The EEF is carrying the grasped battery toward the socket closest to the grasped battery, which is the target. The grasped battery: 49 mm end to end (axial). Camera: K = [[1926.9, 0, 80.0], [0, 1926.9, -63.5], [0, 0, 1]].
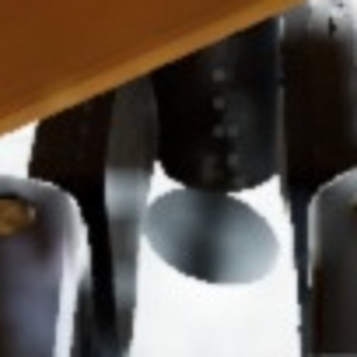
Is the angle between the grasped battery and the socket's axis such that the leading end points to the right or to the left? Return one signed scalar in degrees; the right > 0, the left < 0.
15
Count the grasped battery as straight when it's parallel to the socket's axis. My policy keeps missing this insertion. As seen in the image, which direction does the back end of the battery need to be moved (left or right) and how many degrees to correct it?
Right, 15 degrees
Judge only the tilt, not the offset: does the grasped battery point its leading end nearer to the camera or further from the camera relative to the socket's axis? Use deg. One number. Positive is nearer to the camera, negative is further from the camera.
3
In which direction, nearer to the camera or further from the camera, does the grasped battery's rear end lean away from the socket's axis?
Further
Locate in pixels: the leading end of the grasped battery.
[221, 170]
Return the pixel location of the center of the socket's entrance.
[211, 235]
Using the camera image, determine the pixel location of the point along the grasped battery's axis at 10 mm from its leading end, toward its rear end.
[216, 79]
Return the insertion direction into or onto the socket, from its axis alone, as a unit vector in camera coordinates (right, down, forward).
[-0.16, 0.87, 0.47]
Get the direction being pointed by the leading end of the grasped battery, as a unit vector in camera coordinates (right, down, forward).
[0.08, 0.92, 0.39]
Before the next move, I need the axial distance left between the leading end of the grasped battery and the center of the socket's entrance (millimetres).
7.9
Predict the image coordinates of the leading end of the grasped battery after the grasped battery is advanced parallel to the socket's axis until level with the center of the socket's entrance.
[206, 234]
